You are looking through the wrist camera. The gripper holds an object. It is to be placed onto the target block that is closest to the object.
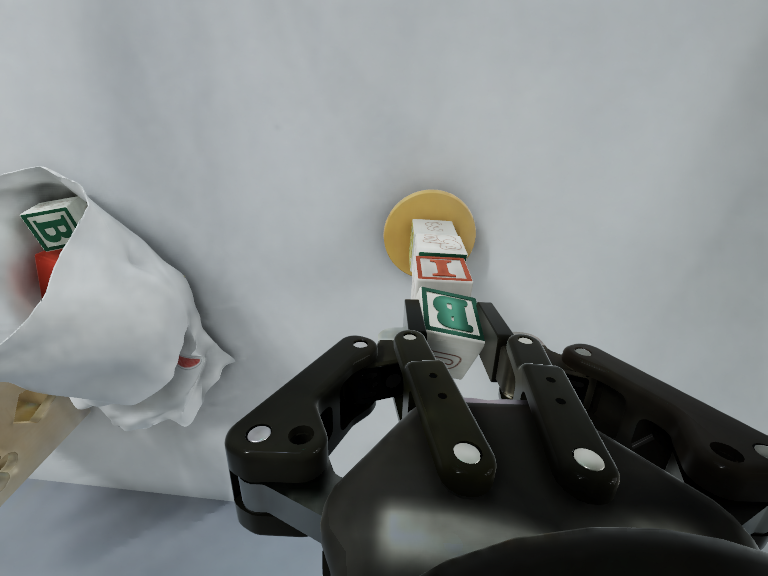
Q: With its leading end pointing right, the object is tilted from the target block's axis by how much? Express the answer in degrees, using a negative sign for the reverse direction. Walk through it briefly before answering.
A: Leading end at (438, 312)
30 mm back along its center line: (444, 356)
If it were straight, that would be at (445, 349)
The difference has a component of 2.8 px left
At about 2.19 px/mm, that's 2.8 / 2.19 = 1.3 mm
Its rear end leans asin(1.3 / 30) = 2° that way, so its leading end points right
Answer: +2

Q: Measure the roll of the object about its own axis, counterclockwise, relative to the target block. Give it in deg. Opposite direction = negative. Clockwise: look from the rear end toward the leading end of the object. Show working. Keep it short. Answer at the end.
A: Across its leading end, its midline runs from (411, 306) to (465, 317)
Matched to the target block, that would run from (410, 310) to (466, 313)
So it's rolled about 12° clockwise
Answer: -12

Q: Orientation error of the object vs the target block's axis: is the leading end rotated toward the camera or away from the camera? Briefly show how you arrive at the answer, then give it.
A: If it were straight, the object would be seen about 35° from end-on
It's seen about 44° from end-on
Its rear end leans 44 - 35 = 9° away from the camera, so its leading end points toward the camera
Answer: toward

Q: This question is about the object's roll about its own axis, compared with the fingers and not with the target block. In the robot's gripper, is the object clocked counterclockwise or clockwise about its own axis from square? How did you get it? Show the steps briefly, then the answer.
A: Across its leading end, its midline runs from (411, 306) to (465, 317)
Square in the fingers, that would run from (410, 310) to (466, 313)
So it's rolled about 13° clockwise
Answer: clockwise
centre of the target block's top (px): (442, 304)
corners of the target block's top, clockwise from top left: (416, 278), (474, 281), (465, 328), (412, 325)
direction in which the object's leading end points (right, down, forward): [0.03, -0.64, 0.77]
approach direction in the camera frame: [0.03, -0.50, 0.86]
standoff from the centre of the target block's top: 6.8 mm
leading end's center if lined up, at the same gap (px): (443, 311)
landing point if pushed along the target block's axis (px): (437, 305)
